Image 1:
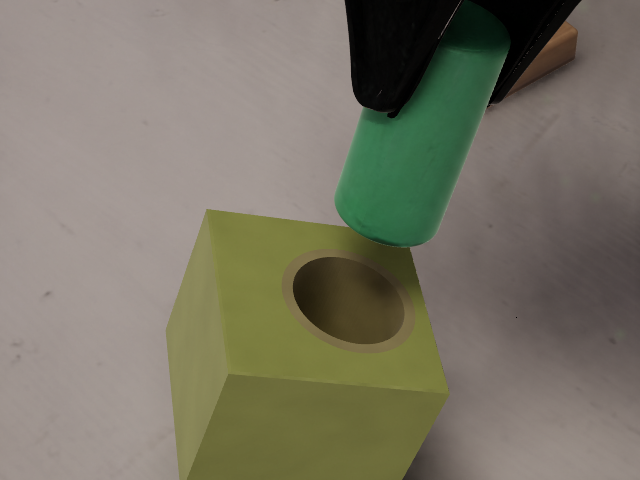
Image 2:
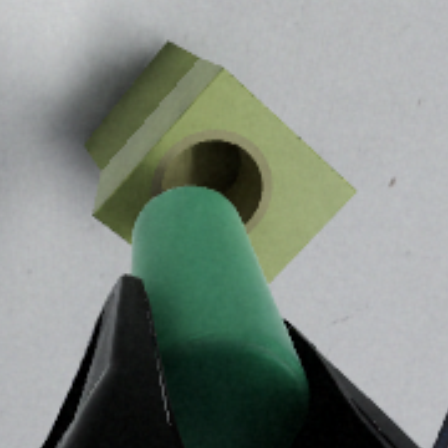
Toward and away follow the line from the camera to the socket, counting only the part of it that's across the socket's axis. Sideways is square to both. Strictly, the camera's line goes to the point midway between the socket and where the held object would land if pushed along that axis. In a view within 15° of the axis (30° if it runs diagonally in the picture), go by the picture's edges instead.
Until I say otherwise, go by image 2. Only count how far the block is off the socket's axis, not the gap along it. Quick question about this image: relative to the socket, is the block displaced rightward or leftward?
It's displaced leftward.
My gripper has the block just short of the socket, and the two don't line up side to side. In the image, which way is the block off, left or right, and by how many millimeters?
Left, 11.7 mm
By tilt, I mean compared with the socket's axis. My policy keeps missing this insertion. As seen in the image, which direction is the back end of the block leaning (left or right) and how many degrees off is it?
Left, 3 degrees
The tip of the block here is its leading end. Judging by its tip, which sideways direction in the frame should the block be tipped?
Left
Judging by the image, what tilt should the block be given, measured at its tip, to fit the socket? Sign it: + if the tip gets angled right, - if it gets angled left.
-3°
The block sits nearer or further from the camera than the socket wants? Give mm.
Further, 0.8 mm.
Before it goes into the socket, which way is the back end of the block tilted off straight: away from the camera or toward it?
The back end is tilted 4° away from the camera.
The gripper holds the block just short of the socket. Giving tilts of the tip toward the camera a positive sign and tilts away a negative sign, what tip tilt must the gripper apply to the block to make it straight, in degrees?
-4°
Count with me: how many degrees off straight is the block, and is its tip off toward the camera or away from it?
4 degrees, toward the camera.
